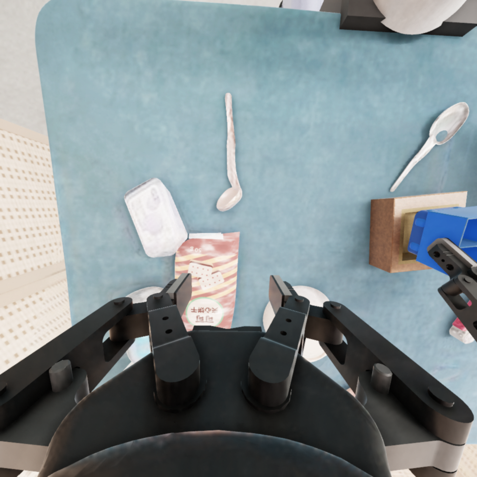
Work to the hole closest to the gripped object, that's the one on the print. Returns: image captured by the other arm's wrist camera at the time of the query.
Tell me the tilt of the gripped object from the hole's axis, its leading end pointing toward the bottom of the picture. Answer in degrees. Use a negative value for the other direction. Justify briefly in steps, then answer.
Leading end at (433, 230)
30 mm back along its center line: (460, 237)
If it were straight, that would be at (462, 233)
The difference has a component of 4.4 px toward the bottom of the picture
At about 0.91 px/mm, that's 4.4 / 0.91 = 4.8 mm
Its tail end leans asin(4.8 / 30) = 9° that way, so its leading end points toward the top of the picture
Final answer: -9
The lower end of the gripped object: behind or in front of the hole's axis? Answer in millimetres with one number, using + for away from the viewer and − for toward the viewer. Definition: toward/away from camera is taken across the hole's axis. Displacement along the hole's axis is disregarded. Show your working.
Leading end at (433, 230), hole at (427, 235)
Gap along the axis ≈ 13.0 mm
Pushed straight in, it lands at (422, 229)
Its miss has a component of 6.7 px toward the viewer
Scale that way ≈ 0.69 px/mm
Offset = 6.7 / 0.69 = 9.7 mm
Final answer: -9.7
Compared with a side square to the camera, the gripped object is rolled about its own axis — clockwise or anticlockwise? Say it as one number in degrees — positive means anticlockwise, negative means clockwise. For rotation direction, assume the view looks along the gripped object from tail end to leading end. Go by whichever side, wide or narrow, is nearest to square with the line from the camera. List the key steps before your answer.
Across its leading end, its midline runs from (427, 250) to (439, 208)
Square to the camera, that would run from (420, 250) to (446, 208)
So it's rolled about 20° anticlockwise
Final answer: 20
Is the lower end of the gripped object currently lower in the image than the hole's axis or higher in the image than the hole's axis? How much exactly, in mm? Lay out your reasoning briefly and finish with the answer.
Leading end at (433, 230), hole at (427, 235)
Gap along the axis ≈ 13.0 mm
Pushed straight in, it lands at (422, 229)
Its miss has a component of 5.2 px toward the top of the picture
Scale that way ≈ 0.75 px/mm
Offset = 5.2 / 0.75 = 6.9 mm
Final answer: 6.9 mm higher
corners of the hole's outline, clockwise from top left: (405, 212), (454, 207), (449, 256), (402, 260)
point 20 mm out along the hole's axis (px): (444, 237)
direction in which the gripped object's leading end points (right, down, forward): [-0.02, -0.33, 0.94]
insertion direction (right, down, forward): [-0.02, -0.17, 0.99]
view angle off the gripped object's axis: 51°
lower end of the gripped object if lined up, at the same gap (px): (438, 236)
